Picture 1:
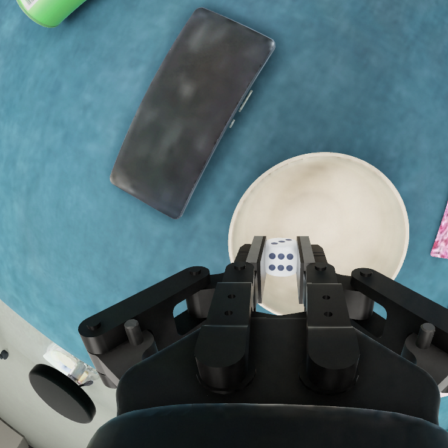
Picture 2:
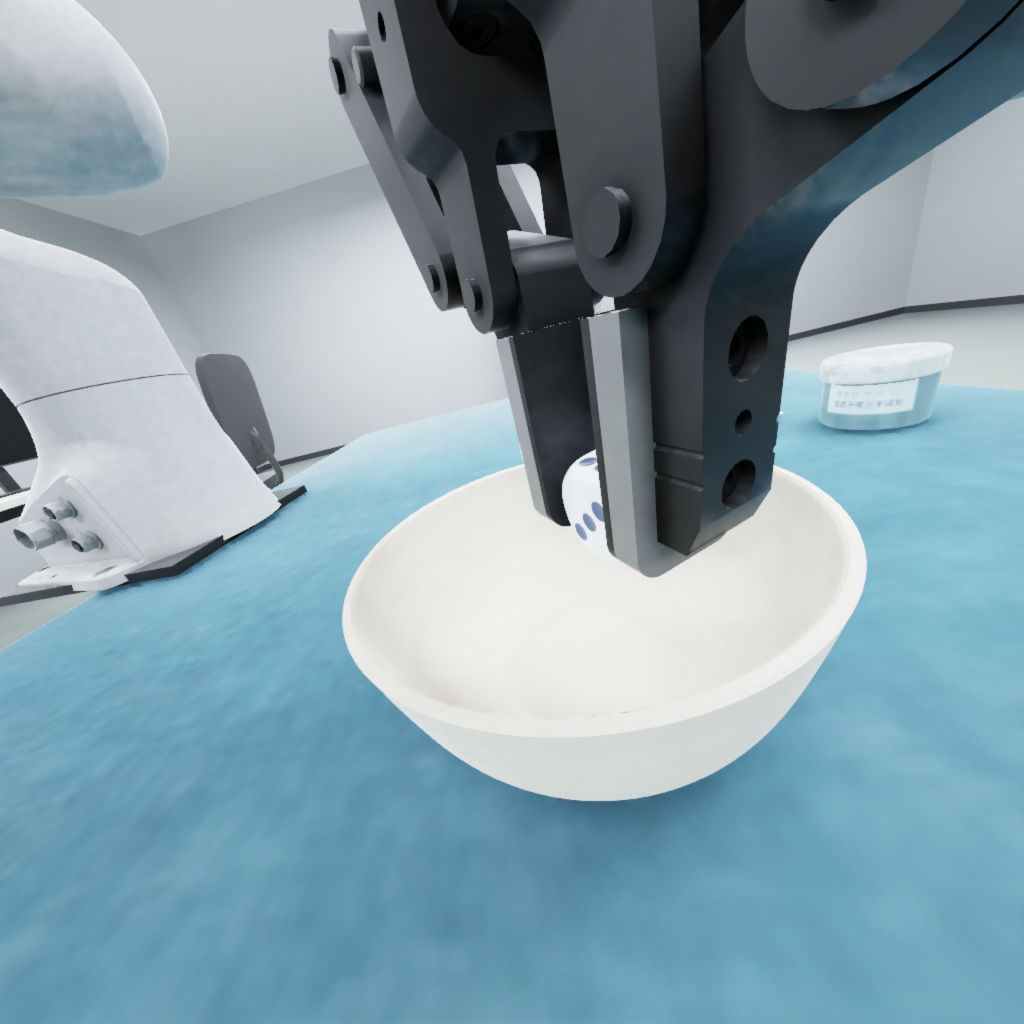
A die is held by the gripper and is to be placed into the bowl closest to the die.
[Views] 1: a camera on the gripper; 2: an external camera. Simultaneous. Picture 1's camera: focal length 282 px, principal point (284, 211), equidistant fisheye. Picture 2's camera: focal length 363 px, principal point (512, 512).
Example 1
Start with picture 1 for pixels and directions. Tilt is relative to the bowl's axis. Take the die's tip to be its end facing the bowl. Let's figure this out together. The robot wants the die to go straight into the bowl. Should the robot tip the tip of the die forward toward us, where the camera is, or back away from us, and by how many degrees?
Forward toward us, 5 degrees.
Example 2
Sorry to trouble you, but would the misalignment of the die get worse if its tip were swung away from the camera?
Yes
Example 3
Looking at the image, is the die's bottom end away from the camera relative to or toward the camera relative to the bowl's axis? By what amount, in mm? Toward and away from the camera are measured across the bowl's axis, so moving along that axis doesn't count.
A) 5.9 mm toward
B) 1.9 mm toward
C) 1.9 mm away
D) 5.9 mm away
A
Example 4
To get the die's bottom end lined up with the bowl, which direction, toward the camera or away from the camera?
Away
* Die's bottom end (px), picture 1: (281, 251)
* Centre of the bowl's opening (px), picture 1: (323, 248)
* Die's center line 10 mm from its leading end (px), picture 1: (281, 257)
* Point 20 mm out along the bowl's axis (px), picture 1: (328, 262)
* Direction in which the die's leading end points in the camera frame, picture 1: [-0.02, -0.19, 0.98]
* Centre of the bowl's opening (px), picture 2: (564, 519)
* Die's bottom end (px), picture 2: (633, 539)
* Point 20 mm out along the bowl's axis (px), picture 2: (549, 447)
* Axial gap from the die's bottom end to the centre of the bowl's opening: 4.0 mm
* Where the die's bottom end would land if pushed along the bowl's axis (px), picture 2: (635, 555)
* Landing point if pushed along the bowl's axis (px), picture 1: (281, 248)
